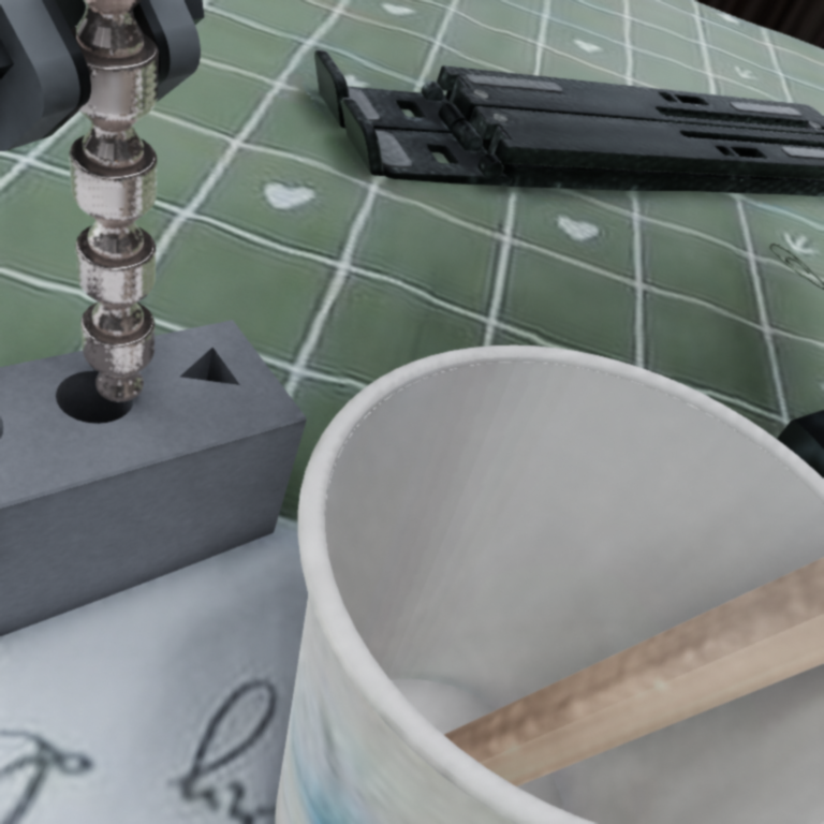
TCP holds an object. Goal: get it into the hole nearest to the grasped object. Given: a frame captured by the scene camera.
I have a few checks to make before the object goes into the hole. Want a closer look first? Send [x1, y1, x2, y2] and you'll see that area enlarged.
[0, 160, 350, 510]
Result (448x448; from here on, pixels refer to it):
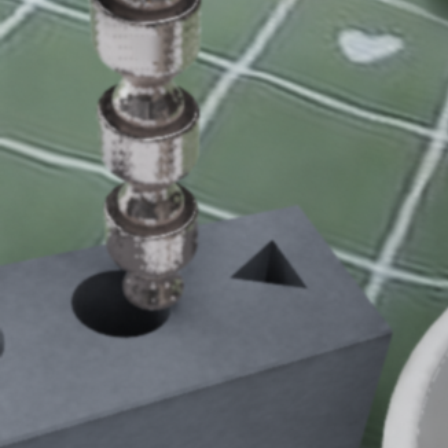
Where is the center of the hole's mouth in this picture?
(122, 303)
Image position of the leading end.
(153, 290)
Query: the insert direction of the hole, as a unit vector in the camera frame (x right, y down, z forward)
[-0.28, 0.70, 0.66]
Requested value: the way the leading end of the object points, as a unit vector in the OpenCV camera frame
[-0.21, 0.66, 0.72]
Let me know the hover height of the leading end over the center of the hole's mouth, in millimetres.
2 mm
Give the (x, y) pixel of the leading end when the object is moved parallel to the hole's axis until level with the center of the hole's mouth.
(152, 303)
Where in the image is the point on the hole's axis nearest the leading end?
(123, 290)
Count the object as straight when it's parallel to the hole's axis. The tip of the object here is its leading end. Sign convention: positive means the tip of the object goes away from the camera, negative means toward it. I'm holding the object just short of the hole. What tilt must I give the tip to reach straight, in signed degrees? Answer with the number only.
-3
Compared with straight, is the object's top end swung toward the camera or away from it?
The top end is swung toward the camera.
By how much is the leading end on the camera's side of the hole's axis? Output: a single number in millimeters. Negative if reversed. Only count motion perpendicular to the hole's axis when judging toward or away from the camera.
0
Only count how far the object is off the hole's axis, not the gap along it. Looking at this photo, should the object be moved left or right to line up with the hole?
It should be moved left.
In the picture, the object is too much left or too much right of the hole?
Too much right
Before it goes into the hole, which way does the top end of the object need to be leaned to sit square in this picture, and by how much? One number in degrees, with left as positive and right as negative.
-5°
